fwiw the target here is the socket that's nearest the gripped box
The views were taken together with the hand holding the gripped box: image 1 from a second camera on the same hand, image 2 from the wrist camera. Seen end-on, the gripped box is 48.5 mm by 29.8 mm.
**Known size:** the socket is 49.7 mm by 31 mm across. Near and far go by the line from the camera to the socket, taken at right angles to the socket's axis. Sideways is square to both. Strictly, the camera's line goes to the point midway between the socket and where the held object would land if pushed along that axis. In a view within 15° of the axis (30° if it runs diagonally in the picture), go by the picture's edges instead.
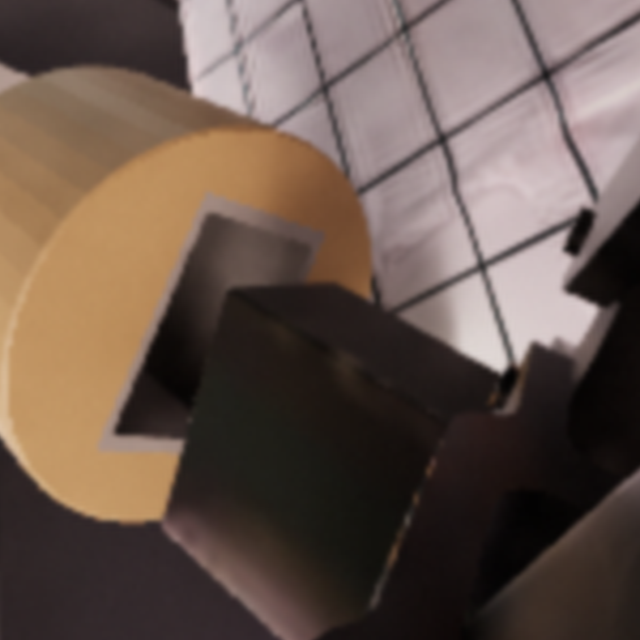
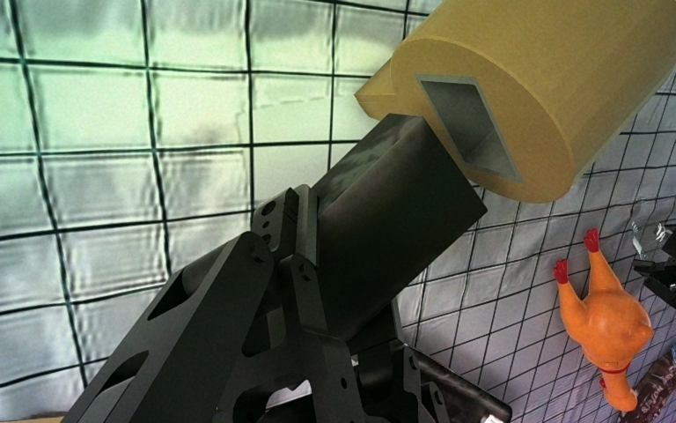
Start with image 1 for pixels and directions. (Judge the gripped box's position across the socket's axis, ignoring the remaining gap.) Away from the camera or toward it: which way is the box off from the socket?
toward
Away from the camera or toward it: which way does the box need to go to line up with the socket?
away
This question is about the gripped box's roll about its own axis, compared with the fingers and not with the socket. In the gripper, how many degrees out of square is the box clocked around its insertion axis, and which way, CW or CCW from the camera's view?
11° CCW
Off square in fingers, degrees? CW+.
-11°
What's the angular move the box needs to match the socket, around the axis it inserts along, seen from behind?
11 degrees clockwise
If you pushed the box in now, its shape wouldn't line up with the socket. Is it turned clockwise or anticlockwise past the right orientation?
It's turned anticlockwise past it.
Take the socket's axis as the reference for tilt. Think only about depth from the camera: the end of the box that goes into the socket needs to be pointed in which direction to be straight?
Away from the camera
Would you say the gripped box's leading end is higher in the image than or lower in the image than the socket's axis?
Lower
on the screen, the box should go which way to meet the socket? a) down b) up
b
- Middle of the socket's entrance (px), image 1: [218, 335]
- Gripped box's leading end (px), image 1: [249, 398]
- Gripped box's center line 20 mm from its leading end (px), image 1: [323, 450]
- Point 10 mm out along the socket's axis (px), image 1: [244, 355]
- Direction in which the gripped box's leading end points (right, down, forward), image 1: [-0.72, -0.36, 0.59]
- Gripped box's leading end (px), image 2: [439, 159]
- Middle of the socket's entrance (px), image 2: [468, 129]
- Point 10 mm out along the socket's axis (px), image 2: [453, 145]
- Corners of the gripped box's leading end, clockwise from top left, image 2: [389, 110], [423, 114], [491, 210], [450, 192]
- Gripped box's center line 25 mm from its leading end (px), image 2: [393, 202]
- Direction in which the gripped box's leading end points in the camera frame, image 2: [0.73, -0.68, 0.01]
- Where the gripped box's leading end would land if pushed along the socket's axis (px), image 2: [473, 122]
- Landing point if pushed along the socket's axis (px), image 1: [191, 351]
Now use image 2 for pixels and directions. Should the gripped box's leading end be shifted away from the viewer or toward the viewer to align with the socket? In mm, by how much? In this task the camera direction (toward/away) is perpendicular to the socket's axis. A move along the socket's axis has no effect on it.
Away, 6.9 mm
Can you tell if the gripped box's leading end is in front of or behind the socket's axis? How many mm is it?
In front, 6.9 mm
